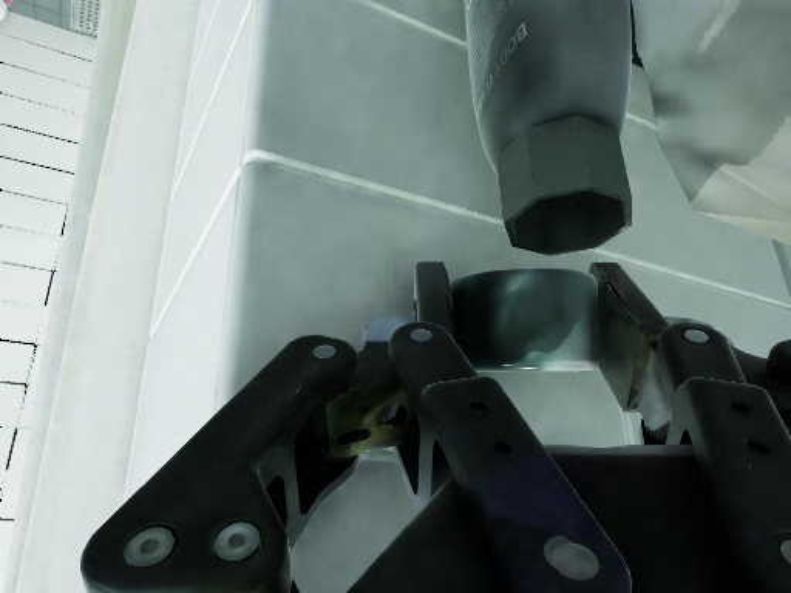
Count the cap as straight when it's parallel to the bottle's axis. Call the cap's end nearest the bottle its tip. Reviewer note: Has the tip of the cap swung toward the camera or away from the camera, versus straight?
The tip has swung 18° toward the camera.

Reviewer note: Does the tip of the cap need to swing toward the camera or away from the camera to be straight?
The tip needs to swing 18° away from the camera.

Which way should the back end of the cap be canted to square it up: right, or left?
It should be canted right.

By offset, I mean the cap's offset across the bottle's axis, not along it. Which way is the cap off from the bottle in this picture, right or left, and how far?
Left, 12.9 mm

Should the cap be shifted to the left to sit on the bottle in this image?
No

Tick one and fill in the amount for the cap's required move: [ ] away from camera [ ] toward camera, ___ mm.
Toward camera, 6.6 mm

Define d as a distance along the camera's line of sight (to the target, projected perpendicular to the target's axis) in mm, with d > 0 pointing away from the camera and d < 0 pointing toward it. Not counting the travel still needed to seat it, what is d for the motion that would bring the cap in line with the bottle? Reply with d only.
-6.6

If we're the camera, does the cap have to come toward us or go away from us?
toward us
